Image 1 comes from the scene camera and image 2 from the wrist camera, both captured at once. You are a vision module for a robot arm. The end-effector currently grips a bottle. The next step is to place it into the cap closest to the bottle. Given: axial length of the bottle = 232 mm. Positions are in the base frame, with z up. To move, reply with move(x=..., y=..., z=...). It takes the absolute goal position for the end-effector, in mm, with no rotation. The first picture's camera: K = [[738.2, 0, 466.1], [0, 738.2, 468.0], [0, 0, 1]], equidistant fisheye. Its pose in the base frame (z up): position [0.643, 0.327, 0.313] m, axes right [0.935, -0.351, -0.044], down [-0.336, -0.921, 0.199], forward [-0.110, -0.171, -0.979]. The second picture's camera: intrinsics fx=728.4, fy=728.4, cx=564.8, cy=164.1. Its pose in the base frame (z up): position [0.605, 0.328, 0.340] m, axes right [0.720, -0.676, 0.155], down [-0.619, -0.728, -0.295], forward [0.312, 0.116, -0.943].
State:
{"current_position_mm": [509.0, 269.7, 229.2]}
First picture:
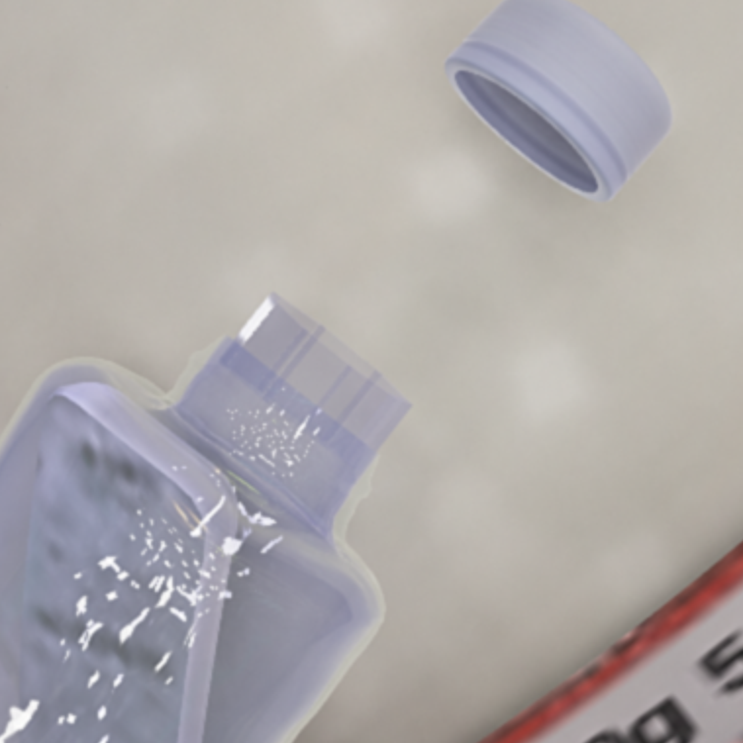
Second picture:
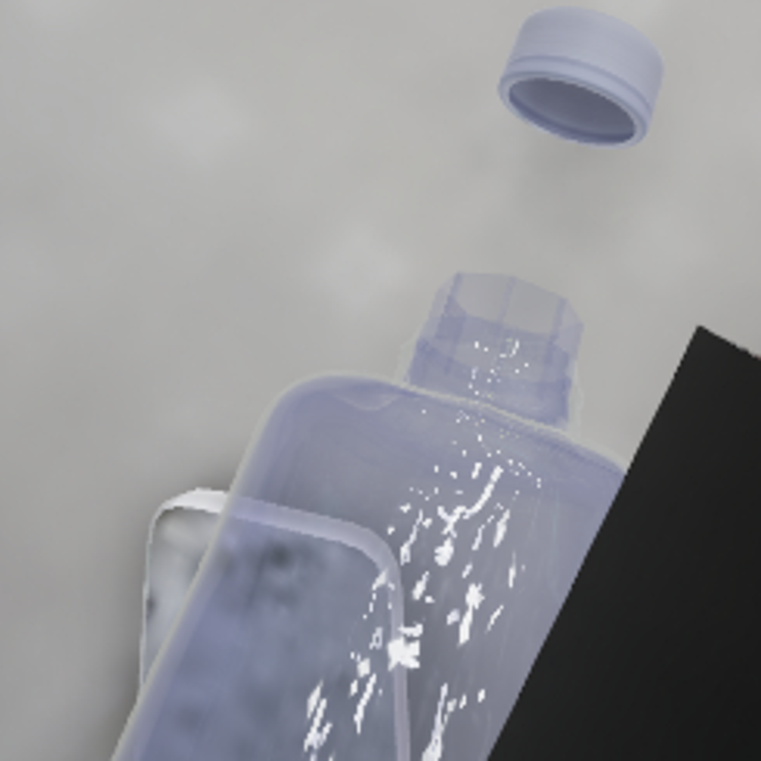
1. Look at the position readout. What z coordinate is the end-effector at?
229.2
